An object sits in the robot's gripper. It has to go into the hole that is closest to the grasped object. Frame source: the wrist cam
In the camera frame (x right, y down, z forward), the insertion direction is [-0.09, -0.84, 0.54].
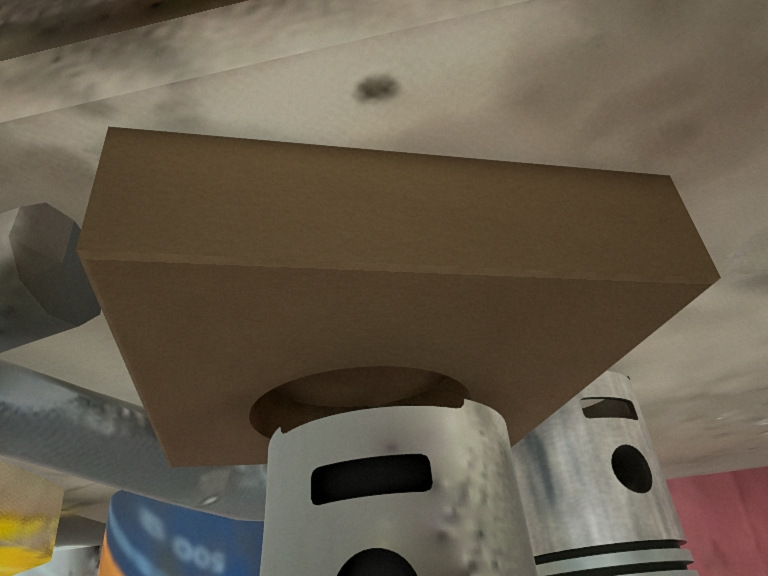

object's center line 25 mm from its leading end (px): (396,556)
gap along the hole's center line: 10 mm
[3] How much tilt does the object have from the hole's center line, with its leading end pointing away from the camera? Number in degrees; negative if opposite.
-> 0
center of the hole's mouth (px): (362,414)
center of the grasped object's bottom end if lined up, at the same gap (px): (365,451)
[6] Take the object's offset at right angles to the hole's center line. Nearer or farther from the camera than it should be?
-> nearer
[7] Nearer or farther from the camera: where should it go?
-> farther
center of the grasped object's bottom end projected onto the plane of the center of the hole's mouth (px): (385,402)
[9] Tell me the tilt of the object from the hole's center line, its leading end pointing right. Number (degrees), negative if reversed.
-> 1
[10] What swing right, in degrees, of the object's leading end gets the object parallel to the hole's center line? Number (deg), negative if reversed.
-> -1
